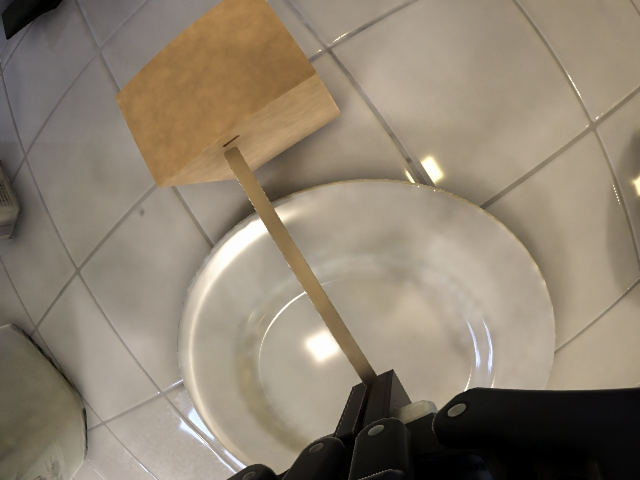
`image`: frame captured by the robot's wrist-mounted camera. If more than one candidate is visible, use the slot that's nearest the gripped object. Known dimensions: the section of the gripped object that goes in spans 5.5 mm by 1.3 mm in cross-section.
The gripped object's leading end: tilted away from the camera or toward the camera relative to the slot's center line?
Away
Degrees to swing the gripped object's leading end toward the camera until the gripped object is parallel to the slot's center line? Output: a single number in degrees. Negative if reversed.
6
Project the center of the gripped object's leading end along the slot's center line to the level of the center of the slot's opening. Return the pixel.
(228, 147)
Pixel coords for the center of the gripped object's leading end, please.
(229, 150)
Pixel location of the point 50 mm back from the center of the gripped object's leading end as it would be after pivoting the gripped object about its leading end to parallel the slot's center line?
(307, 279)
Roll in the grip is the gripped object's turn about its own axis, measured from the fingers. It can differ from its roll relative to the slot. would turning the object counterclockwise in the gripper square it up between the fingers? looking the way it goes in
yes
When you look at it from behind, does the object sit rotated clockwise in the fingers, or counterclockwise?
clockwise
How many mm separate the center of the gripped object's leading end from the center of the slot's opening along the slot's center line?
0.9 mm
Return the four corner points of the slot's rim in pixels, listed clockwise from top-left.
(221, 146), (237, 134), (240, 135), (224, 147)
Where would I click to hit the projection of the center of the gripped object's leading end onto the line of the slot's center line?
(232, 143)
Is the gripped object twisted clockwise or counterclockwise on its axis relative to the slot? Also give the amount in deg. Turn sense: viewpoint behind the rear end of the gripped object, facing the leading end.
Can't tell exactly from this view: somewhere between 31° clockwise and 2° clockwise. A closer look or another angle would help.
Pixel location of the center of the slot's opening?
(231, 141)
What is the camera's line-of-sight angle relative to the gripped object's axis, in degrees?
68°
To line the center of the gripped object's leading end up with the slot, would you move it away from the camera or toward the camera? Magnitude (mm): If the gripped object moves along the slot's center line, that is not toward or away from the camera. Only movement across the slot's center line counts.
Toward, 5.2 mm
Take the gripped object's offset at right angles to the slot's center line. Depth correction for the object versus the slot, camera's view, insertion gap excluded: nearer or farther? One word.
nearer
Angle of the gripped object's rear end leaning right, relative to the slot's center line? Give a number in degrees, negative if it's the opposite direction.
0
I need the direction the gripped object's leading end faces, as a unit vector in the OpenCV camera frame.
[-0.52, -0.86, 0.01]
